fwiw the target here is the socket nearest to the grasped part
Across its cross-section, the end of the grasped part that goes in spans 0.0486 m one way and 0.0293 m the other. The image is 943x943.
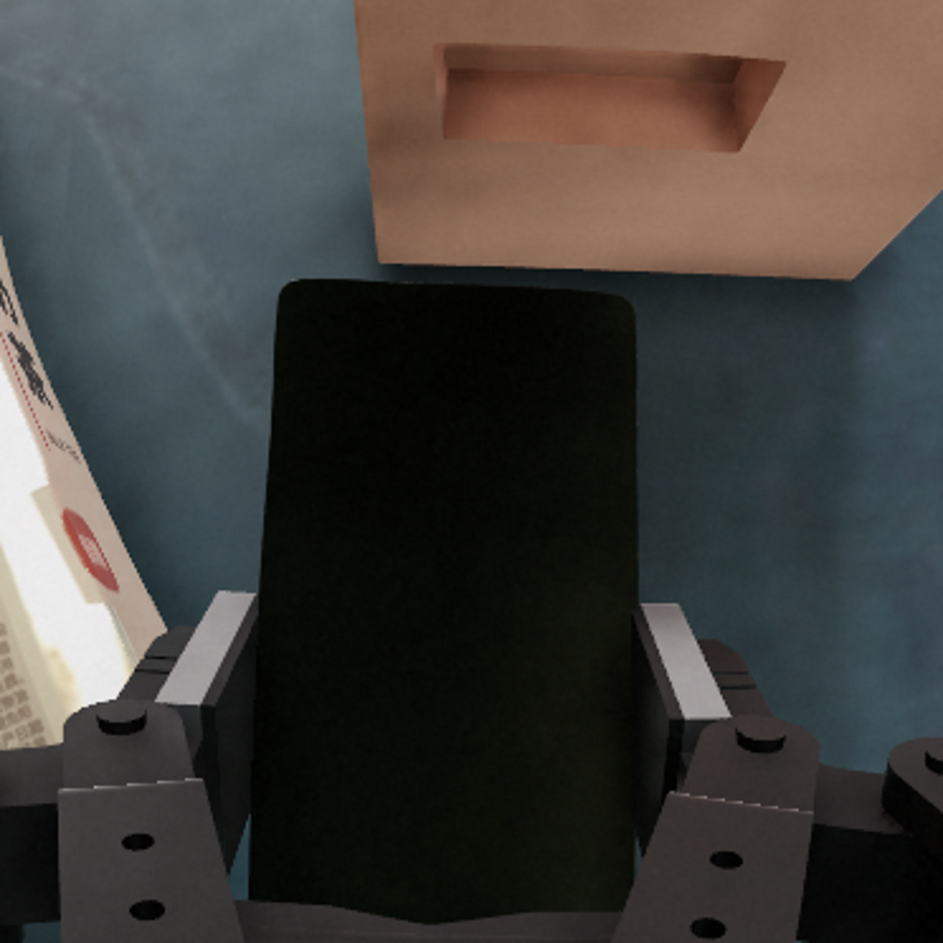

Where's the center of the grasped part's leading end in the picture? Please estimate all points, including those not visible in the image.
(452, 317)

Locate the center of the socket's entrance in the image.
(600, 100)

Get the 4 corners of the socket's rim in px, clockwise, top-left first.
(433, 40), (790, 61), (738, 153), (431, 139)

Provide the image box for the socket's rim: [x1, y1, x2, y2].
[431, 40, 790, 153]

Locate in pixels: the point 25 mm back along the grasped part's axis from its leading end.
(447, 486)

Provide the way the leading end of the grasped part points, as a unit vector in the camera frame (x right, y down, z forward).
[0.03, -0.97, 0.25]

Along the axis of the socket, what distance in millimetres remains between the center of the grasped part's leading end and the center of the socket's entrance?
33 mm

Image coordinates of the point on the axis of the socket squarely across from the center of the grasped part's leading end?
(605, 307)

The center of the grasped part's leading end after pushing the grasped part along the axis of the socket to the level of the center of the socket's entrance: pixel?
(456, 115)

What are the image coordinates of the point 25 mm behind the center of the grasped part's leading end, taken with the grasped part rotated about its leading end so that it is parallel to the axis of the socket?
(449, 488)

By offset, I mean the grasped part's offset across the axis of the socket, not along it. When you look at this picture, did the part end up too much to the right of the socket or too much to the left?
left

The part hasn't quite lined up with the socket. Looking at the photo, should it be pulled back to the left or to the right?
It should be pulled back to the right.

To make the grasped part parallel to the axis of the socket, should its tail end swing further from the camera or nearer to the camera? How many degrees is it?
2° further

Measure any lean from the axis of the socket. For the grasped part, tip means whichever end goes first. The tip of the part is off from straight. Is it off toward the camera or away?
away

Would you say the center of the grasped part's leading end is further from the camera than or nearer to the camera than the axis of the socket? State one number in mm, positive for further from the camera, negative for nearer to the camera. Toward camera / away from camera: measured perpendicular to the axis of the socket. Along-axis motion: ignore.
5

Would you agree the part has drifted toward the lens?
No

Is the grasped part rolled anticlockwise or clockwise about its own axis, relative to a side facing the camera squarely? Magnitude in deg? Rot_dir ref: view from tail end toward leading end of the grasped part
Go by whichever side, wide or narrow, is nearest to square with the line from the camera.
4° clockwise

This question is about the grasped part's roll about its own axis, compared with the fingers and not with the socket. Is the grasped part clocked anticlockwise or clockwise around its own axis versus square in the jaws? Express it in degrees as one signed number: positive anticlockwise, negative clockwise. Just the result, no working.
-5
